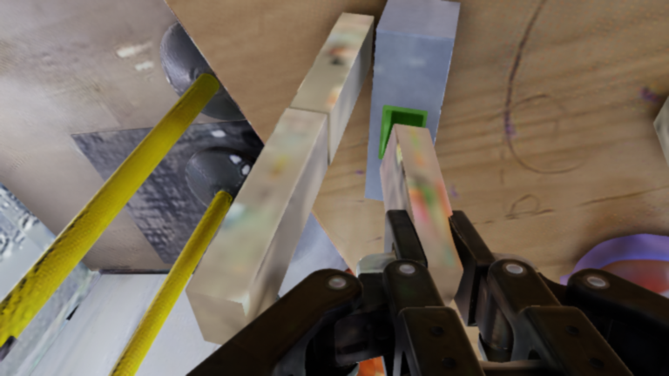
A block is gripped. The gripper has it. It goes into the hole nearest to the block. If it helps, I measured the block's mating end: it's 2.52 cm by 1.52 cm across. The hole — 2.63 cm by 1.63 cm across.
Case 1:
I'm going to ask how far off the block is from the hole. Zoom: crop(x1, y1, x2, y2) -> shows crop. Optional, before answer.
crop(280, 40, 500, 260)
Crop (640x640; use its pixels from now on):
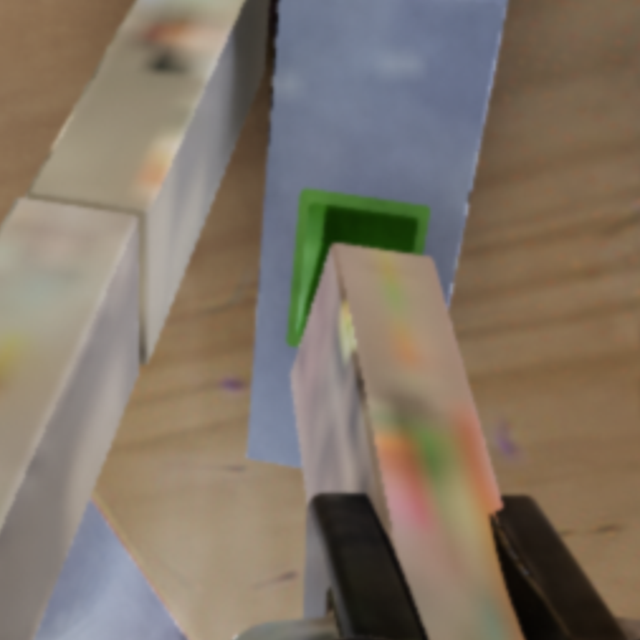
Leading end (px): (359, 317)
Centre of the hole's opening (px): (354, 280)
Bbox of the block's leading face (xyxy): [289, 239, 434, 388]
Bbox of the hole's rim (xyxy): [296, 201, 418, 352]
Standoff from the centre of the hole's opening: 11.3 mm
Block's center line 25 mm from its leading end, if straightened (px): (331, 434)
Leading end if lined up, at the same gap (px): (342, 326)
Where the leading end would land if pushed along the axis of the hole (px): (370, 270)
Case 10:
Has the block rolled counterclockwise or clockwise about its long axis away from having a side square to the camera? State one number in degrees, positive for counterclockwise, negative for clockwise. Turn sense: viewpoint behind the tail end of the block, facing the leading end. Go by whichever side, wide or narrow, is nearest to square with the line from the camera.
-24
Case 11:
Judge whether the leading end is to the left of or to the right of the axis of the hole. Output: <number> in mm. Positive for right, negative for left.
2.0
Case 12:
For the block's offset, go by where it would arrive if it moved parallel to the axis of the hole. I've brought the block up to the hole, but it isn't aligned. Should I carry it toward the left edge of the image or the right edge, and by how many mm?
The left edge, 2.0 mm
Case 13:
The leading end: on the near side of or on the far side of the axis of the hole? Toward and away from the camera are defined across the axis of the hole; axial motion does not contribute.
Near side
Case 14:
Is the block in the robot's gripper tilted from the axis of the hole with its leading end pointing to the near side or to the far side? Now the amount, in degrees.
Far side, 5°
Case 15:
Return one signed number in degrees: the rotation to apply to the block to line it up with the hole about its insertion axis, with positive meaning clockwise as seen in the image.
-10
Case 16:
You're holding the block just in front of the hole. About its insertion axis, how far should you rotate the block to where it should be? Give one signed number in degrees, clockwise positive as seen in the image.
-10°
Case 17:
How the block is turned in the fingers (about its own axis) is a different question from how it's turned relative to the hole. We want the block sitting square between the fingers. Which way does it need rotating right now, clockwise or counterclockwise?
It needs rotating counterclockwise, by 9°.
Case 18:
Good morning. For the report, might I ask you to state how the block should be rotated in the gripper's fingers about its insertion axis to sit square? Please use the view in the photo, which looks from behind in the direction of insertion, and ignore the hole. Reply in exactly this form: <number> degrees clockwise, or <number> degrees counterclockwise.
9 degrees counterclockwise
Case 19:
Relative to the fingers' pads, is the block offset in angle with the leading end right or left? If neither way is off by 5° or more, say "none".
none
